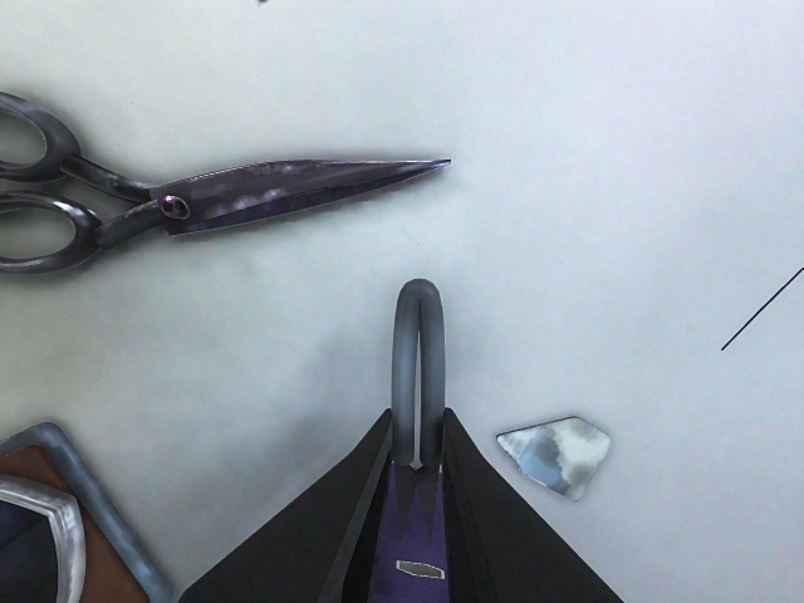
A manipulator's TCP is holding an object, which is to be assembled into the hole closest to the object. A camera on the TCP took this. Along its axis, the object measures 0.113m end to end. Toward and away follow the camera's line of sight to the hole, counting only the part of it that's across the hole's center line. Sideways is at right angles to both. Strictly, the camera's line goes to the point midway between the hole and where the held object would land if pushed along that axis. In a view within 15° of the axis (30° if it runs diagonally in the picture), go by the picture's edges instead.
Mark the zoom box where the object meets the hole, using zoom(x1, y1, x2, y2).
zoom(310, 390, 510, 590)
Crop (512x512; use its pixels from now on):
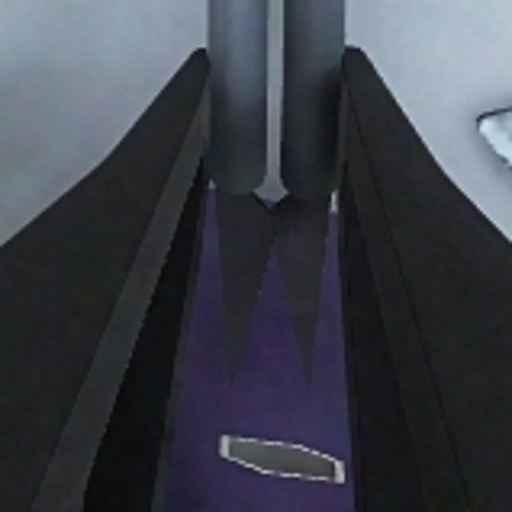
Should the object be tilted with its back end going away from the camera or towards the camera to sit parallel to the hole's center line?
away
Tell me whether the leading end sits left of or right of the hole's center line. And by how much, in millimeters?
left, 5.3 mm
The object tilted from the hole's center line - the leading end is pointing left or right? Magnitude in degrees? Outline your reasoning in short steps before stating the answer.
Leading end at (270,390)
50 mm back along its center line: (274,127)
If it were straight, that would be at (359,137)
The difference has a component of 81.2 px left
At about 6.93 px/mm, that's 81.2 / 6.93 = 11.7 mm
Its back end leans asin(11.7 / 50) = 14° that way, so its leading end points right
Answer: right, 14°
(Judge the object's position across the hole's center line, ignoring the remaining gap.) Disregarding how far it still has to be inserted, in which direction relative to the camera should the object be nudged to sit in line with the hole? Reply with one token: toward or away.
toward
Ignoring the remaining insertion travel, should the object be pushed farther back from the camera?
No.
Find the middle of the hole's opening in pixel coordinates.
(282,458)
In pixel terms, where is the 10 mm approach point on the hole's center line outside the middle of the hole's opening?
(300,410)
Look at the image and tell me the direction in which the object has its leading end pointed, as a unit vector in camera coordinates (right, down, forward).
[0.00, 0.98, 0.21]
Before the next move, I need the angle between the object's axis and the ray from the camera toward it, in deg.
37°
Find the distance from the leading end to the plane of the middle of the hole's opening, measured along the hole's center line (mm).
4.7 mm
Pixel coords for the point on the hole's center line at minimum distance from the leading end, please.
(290,436)
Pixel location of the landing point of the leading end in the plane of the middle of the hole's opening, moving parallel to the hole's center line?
(262,411)
